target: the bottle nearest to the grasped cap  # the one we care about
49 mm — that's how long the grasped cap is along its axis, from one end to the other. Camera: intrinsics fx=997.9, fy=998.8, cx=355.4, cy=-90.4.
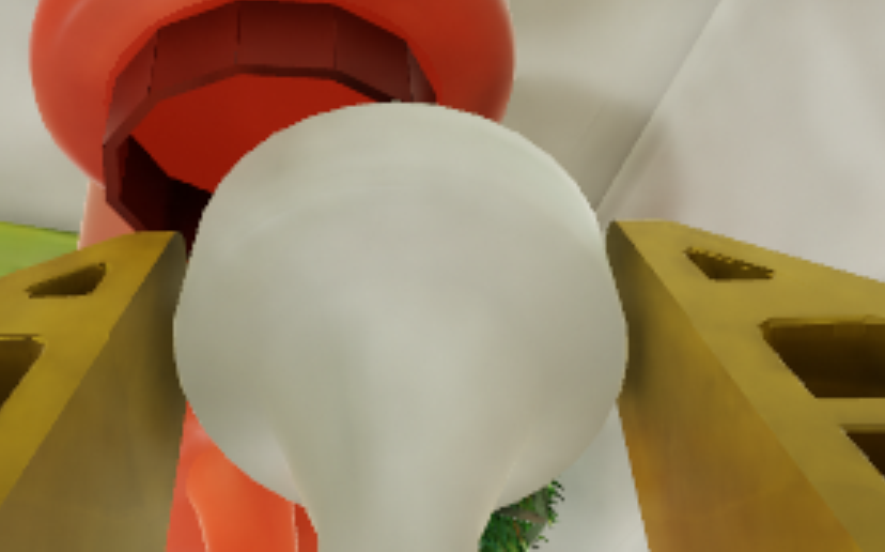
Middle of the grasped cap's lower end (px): [398, 271]
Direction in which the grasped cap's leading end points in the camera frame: [0.04, -0.36, 0.93]
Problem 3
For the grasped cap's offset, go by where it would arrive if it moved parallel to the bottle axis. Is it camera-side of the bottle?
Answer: No.
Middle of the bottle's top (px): [273, 183]
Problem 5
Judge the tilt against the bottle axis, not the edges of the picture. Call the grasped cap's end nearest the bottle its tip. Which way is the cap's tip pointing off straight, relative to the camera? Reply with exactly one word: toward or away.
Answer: away
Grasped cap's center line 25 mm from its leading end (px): [397, 501]
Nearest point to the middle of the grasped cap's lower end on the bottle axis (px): [272, 245]
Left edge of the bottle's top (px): [101, 191]
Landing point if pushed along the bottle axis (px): [392, 209]
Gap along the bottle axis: 7.1 mm
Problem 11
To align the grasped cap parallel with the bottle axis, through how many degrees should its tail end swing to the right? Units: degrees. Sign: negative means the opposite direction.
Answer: 5
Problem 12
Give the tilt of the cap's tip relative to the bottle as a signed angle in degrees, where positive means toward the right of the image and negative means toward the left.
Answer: +5°
